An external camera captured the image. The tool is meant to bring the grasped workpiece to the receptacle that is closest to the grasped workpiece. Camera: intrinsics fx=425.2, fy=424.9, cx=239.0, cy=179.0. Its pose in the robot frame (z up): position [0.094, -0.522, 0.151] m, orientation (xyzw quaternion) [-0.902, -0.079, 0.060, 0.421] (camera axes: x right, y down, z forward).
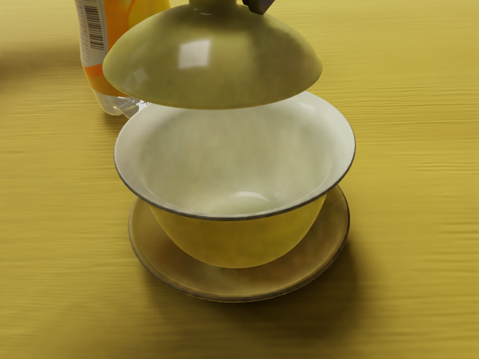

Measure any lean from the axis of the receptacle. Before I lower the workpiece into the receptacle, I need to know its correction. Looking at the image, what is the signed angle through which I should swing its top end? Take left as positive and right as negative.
4°
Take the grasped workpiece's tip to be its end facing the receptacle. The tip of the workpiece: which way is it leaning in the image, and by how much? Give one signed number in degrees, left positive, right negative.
4°
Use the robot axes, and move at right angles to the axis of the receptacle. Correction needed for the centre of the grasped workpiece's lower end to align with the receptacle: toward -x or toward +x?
+x
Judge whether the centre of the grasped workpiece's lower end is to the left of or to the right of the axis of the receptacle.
Left
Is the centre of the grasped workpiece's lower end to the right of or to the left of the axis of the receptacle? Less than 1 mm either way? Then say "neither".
Left
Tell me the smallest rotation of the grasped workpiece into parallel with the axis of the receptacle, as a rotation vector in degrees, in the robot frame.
[4, -3, 0]
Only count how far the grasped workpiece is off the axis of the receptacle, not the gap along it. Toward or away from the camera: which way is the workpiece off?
Away from the camera
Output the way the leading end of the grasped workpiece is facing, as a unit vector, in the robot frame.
[-0.04, -0.08, -1.00]
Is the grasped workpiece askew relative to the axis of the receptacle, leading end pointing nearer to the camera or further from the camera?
Nearer
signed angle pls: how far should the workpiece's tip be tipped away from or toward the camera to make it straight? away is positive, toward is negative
+4°
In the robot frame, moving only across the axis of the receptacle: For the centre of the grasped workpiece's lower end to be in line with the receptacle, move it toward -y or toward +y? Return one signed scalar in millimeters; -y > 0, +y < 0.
3.7
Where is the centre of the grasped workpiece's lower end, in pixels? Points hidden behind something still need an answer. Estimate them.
x=213, y=62
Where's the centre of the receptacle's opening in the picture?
x=234, y=134
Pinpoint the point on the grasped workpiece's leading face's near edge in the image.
x=215, y=111
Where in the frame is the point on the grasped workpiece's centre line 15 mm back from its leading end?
x=213, y=17
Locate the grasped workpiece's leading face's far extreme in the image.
x=212, y=29
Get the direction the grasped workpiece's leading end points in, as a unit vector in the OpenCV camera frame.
[-0.02, 0.81, 0.59]
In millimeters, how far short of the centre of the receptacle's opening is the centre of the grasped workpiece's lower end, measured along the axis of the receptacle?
27.2 mm
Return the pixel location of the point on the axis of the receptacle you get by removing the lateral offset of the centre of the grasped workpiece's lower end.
x=230, y=67
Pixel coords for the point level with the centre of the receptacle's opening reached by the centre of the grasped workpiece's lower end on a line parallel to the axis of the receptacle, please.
x=219, y=128
